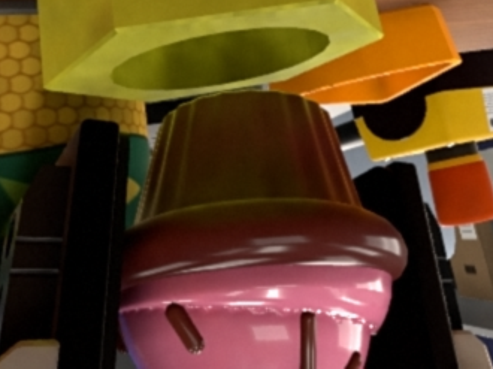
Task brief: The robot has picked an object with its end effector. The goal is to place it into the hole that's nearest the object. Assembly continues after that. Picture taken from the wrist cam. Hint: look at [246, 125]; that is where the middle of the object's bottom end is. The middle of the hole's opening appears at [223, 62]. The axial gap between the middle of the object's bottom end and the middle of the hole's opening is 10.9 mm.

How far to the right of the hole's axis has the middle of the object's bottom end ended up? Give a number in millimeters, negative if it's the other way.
2
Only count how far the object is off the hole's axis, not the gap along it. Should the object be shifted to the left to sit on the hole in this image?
Yes
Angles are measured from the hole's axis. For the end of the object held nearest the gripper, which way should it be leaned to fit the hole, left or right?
right
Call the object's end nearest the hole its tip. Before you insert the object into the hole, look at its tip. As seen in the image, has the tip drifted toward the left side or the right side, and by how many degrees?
The right side, 7 degrees
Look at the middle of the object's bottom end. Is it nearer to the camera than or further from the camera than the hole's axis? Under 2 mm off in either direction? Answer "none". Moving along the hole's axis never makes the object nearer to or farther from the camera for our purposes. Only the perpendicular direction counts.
Further
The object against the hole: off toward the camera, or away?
away
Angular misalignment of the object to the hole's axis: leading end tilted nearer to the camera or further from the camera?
Further
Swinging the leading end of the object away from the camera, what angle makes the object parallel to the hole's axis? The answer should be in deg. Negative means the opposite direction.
-16
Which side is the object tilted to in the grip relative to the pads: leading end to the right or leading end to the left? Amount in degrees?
0°
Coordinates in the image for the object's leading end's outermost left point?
[159, 131]
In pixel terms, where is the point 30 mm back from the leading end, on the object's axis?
[253, 295]
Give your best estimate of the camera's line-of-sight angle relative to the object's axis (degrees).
67°
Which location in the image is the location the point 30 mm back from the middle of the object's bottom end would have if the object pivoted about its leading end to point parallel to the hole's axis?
[274, 292]
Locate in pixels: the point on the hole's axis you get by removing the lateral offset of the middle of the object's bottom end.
[232, 121]
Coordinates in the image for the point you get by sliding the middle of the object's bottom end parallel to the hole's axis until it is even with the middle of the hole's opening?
[236, 70]
